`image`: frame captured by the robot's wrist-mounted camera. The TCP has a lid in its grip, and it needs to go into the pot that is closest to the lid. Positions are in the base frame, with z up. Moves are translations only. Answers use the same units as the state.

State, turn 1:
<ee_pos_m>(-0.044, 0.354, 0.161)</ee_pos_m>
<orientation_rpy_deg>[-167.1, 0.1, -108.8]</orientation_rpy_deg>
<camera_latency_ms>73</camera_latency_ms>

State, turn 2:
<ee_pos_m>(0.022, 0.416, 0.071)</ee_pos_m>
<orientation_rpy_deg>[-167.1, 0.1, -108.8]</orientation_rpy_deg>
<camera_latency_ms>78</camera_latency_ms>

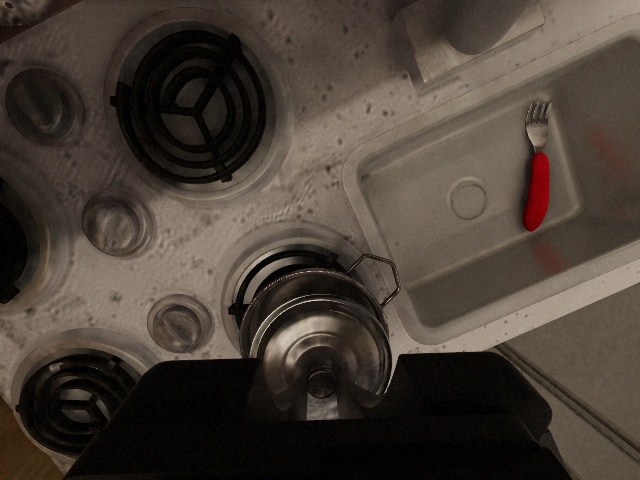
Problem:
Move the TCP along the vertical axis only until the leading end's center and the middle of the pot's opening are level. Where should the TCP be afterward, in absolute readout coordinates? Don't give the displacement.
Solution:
(0.022, 0.416, 0.064)
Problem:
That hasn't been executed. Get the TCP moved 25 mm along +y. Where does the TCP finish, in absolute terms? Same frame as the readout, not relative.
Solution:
(0.022, 0.441, 0.071)
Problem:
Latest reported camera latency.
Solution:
78 ms
